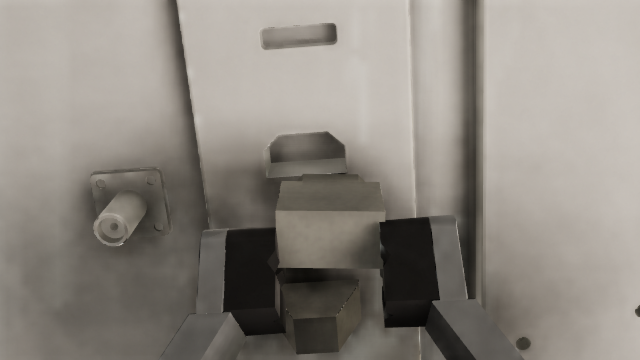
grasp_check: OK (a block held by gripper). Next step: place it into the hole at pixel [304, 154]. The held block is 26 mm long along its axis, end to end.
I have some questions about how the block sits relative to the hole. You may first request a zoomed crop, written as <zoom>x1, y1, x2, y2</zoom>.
<zoom>240, 40, 470, 270</zoom>
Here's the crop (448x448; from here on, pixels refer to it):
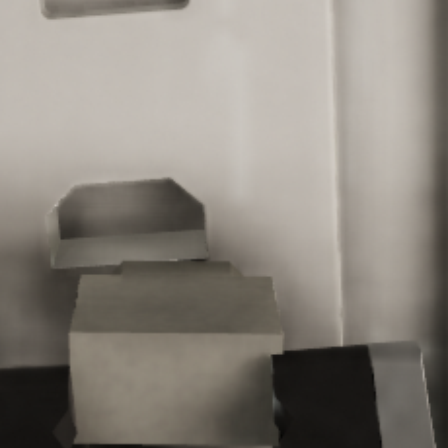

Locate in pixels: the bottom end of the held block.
(176, 293)

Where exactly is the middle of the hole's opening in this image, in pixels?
(126, 223)

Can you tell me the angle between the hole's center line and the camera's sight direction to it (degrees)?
18°

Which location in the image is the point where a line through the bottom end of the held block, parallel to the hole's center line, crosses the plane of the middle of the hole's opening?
(176, 285)

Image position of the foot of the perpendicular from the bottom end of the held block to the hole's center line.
(125, 230)

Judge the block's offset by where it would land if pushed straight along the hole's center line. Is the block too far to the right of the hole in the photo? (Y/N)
Y

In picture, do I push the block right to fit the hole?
No

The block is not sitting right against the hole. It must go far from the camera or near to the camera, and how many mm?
Near to the camera, by 7 mm.

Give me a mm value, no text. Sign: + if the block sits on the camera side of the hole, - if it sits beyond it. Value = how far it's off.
-7
